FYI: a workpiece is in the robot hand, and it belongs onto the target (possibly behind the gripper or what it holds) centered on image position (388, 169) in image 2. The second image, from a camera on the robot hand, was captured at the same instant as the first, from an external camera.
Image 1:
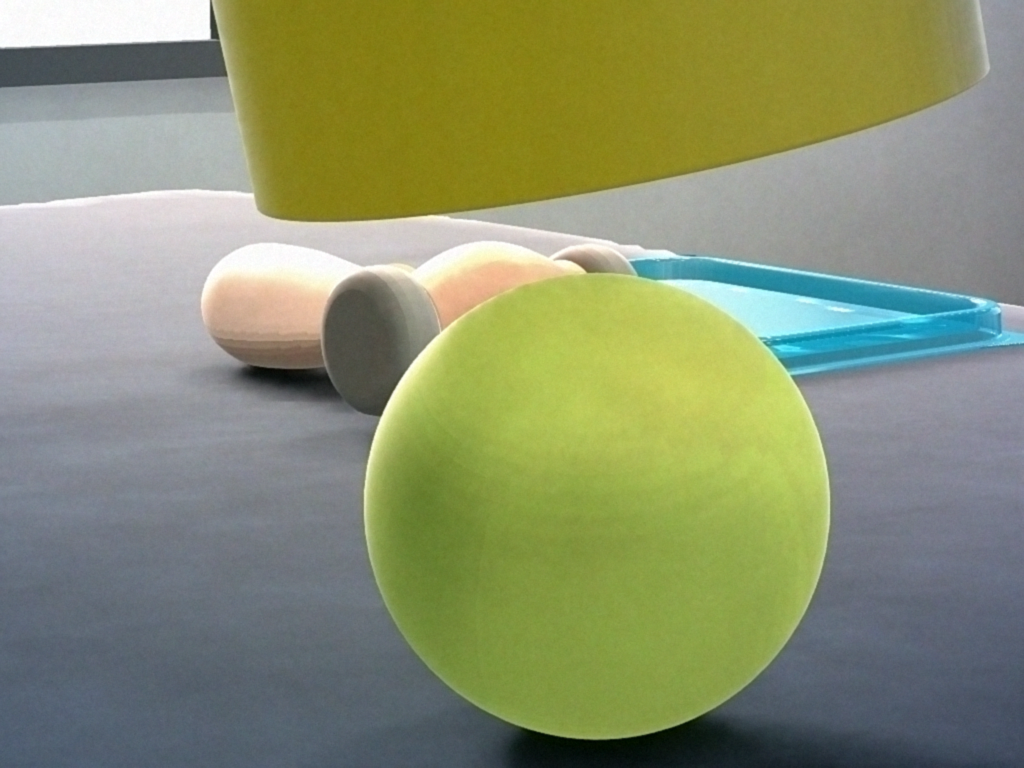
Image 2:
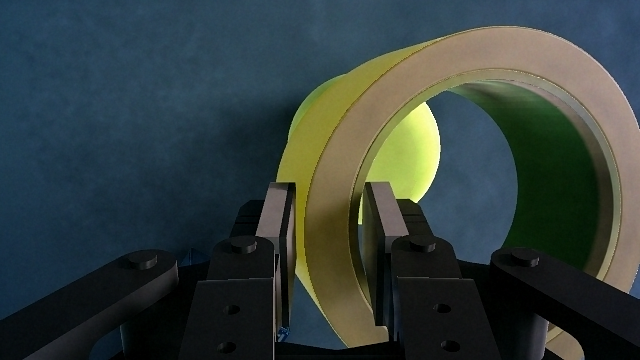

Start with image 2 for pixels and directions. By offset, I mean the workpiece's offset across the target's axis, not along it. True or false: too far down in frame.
True
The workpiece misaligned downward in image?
Yes
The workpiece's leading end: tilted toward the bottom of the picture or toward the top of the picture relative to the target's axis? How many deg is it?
11 degrees down
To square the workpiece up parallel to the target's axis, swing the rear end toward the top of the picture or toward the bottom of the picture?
Down
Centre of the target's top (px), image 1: (597, 278)
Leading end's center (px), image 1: (619, 138)
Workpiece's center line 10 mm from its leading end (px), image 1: (605, 67)
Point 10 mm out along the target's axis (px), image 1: (597, 205)
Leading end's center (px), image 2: (421, 194)
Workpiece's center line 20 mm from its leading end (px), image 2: (445, 203)
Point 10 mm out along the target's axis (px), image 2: (397, 177)
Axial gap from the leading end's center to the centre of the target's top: 18.7 mm
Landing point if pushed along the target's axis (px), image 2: (402, 178)
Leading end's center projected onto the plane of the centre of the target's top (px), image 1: (618, 272)
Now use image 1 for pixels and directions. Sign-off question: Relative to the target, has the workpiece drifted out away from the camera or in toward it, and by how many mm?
Out away from the camera, 6.3 mm
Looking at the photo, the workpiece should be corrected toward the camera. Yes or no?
Yes
